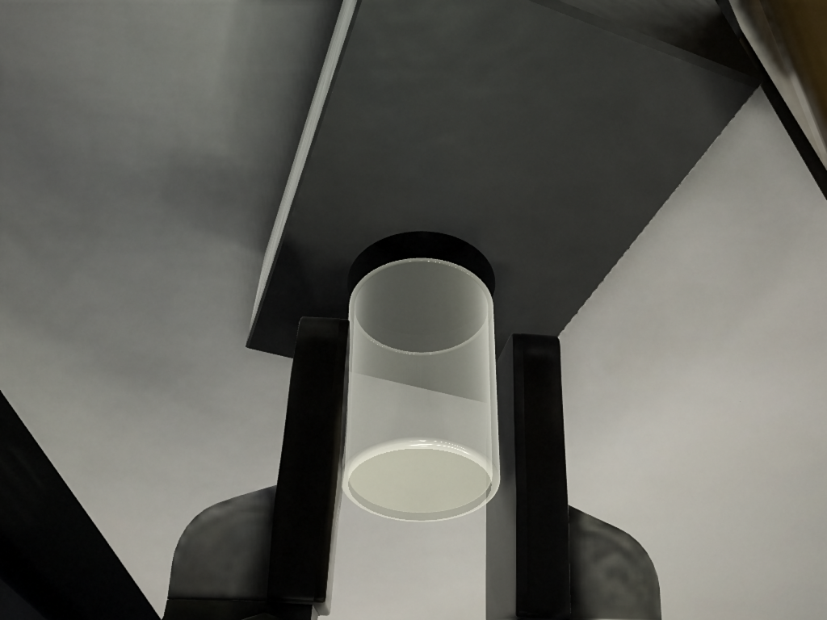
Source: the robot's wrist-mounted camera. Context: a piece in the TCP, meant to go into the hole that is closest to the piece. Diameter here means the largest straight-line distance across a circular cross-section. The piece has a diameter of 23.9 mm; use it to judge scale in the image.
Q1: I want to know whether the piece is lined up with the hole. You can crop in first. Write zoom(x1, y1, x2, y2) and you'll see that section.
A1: zoom(190, 100, 620, 530)
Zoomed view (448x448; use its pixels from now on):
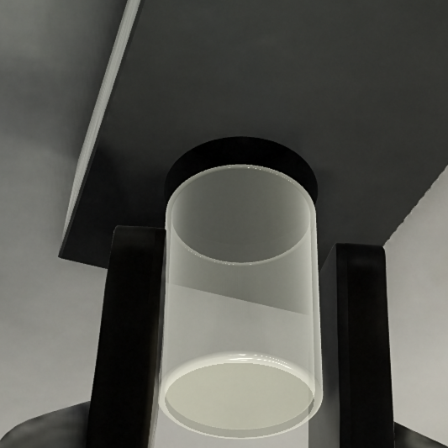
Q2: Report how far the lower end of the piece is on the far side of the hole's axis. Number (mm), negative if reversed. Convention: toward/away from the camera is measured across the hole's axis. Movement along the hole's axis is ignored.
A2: 2
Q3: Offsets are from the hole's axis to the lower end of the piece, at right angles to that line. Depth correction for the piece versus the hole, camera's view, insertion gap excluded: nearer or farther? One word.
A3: nearer
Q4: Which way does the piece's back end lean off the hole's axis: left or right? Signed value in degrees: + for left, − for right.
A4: 0
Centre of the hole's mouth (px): (240, 194)
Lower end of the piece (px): (240, 217)
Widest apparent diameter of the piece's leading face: 149 px
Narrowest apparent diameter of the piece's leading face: 102 px
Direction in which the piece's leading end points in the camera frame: [0.01, -0.73, 0.68]
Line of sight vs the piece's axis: 47 degrees
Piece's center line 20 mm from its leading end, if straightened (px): (240, 320)
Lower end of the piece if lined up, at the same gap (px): (240, 207)
